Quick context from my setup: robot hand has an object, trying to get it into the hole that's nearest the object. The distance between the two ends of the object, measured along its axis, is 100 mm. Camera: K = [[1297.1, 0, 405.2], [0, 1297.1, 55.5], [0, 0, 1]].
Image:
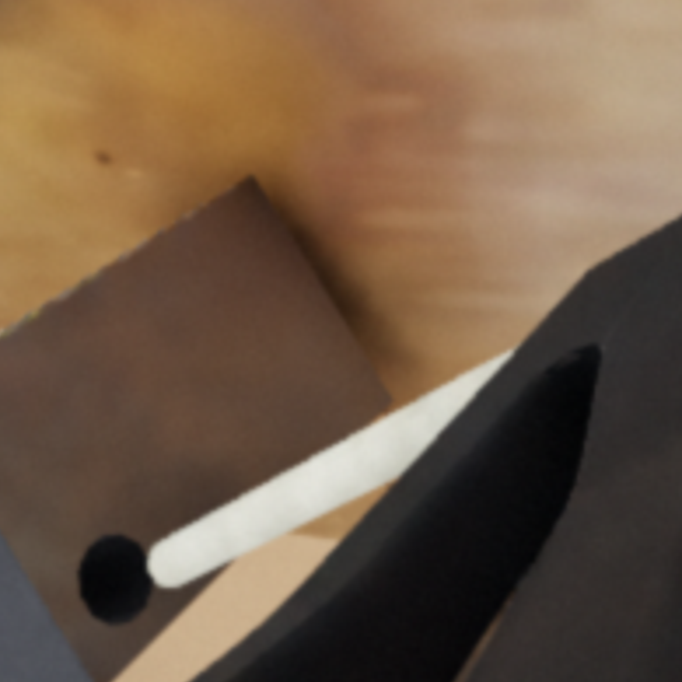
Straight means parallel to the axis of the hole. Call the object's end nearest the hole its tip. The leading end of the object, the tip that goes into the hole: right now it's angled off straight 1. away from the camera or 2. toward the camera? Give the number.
1
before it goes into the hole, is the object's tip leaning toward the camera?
no
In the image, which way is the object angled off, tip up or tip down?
Tip down
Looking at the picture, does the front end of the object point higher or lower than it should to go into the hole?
lower
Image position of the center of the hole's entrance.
[116, 578]
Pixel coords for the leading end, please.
[168, 563]
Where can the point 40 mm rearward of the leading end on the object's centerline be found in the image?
[402, 440]
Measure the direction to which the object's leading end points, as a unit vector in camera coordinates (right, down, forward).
[-0.61, 0.50, 0.62]
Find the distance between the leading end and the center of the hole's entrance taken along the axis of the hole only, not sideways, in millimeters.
9.5 mm
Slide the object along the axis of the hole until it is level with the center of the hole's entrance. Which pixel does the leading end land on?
[119, 580]
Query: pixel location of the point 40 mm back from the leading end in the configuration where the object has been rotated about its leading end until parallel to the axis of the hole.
[434, 475]
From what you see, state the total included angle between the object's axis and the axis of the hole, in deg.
5.9°
